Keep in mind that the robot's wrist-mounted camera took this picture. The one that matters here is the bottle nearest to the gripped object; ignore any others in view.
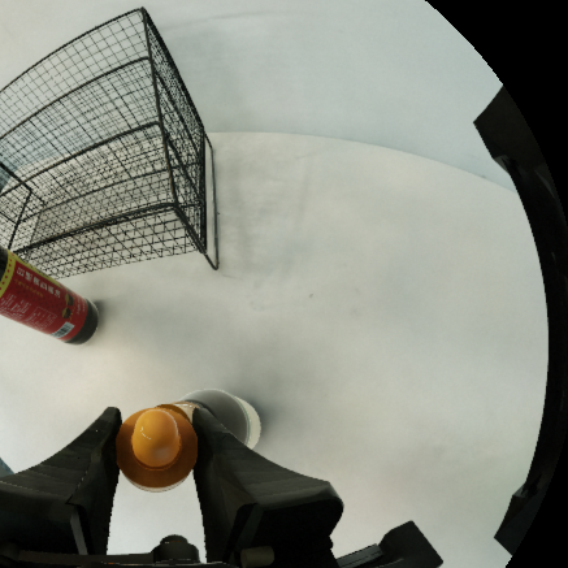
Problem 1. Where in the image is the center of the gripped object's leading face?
[156, 455]

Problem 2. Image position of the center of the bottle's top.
[165, 431]

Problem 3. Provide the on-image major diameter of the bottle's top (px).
55

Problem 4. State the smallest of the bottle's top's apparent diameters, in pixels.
51

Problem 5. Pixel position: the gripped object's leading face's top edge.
[152, 420]

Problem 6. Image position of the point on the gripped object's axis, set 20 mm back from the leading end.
[156, 445]

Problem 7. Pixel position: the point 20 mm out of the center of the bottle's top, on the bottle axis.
[144, 431]

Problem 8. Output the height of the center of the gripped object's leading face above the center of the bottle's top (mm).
11.6

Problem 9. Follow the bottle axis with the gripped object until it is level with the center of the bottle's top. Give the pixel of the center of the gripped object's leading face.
[167, 453]

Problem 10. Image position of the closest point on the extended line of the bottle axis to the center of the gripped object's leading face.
[154, 431]

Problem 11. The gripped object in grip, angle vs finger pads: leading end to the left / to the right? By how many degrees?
1° right

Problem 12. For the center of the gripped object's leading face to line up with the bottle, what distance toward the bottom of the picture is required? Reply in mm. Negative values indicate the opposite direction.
-10.1

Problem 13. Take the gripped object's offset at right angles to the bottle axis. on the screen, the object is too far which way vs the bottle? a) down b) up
a

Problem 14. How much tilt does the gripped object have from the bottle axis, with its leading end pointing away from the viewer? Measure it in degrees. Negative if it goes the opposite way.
27

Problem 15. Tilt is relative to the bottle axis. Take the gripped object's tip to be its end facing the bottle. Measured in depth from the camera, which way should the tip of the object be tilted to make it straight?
Toward the camera

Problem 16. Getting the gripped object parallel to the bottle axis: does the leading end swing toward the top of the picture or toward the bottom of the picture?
Up
